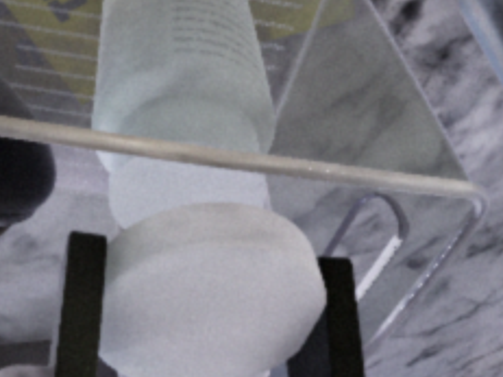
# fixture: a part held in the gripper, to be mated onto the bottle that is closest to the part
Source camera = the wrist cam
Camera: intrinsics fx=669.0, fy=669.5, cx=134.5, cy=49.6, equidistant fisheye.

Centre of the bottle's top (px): (187, 200)
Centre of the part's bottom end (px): (202, 285)
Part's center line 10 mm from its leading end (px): (208, 323)
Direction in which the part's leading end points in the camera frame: [-0.04, -0.48, 0.88]
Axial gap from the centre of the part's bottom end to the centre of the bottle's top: 37 mm
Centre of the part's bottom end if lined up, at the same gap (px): (195, 321)
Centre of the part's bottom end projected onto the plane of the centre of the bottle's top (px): (192, 161)
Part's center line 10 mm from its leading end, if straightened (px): (205, 326)
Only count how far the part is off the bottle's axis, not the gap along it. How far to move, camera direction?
14 mm away from the camera.
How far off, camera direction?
14 mm too close to the camera.
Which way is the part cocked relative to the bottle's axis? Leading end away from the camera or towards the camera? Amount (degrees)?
Away, 4.7°
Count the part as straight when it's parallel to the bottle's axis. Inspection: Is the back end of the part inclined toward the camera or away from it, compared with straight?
The back end is inclined 4.7° toward the camera.
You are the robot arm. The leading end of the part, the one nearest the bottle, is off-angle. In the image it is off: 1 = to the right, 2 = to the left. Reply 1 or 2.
2
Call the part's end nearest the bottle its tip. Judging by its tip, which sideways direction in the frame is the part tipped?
Left
